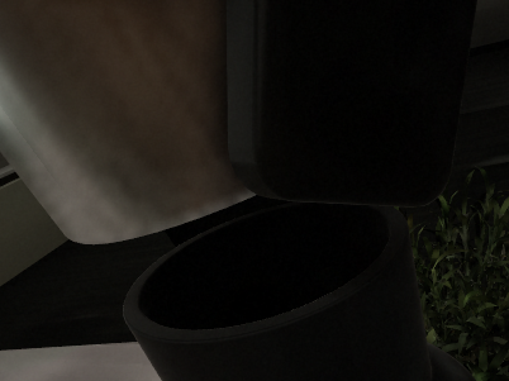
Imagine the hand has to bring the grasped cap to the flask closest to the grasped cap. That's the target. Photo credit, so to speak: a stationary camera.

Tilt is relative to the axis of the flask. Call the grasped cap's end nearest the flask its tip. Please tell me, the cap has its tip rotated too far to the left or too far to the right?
Too far to the right.

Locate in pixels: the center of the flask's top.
[263, 254]

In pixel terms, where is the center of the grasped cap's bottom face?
[250, 142]

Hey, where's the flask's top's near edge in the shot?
[284, 324]

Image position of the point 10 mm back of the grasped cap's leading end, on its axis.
[215, 65]

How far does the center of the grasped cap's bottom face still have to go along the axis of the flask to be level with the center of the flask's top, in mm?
16.7 mm

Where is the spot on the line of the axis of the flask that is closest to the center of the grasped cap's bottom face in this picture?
[225, 149]

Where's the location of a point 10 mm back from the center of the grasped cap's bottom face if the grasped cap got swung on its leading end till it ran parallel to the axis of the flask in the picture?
[224, 62]

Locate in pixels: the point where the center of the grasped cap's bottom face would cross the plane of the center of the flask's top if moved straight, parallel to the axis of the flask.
[285, 249]

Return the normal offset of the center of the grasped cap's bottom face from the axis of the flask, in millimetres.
3.9
